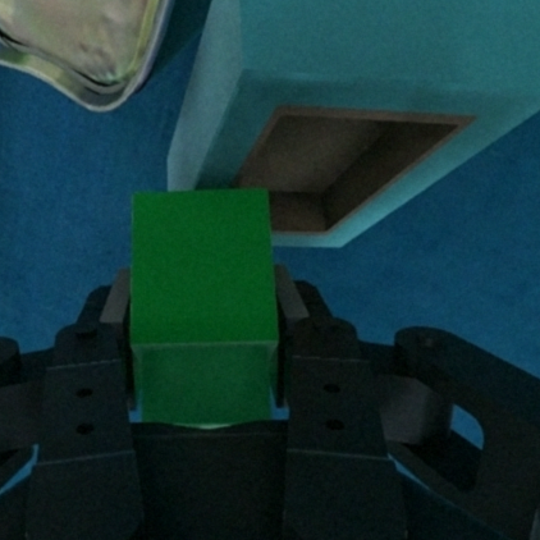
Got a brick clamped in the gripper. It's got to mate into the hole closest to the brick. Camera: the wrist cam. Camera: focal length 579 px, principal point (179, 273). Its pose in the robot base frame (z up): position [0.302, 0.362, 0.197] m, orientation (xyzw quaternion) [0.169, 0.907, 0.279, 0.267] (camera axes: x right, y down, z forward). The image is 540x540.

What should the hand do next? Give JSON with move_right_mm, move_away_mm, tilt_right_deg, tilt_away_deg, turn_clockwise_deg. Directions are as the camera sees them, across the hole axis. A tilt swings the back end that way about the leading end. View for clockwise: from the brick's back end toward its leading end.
{"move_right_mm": 28.0, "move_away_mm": -21.1, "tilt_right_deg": -1, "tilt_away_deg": 6, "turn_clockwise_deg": 10}

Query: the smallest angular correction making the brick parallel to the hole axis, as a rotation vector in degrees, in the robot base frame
[-5, 2, -2]

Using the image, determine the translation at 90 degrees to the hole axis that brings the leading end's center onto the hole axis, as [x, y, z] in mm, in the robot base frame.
[-34.8, -3.6, 3.3]

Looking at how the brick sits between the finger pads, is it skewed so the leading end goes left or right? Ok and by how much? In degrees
0°

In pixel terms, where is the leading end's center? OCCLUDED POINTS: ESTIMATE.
(200, 242)

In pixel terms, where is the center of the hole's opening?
(308, 188)

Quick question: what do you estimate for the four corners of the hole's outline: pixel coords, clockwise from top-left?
(281, 114), (460, 124), (325, 232), (210, 229)

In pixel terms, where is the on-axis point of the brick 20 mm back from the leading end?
(202, 312)

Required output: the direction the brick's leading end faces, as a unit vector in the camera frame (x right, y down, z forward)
[-0.01, -0.94, 0.33]

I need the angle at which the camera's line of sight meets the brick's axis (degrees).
67

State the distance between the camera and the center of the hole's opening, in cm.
14.2 cm

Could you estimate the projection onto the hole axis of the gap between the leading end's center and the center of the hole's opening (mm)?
5.4

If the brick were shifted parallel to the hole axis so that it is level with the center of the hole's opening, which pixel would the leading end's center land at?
(200, 223)
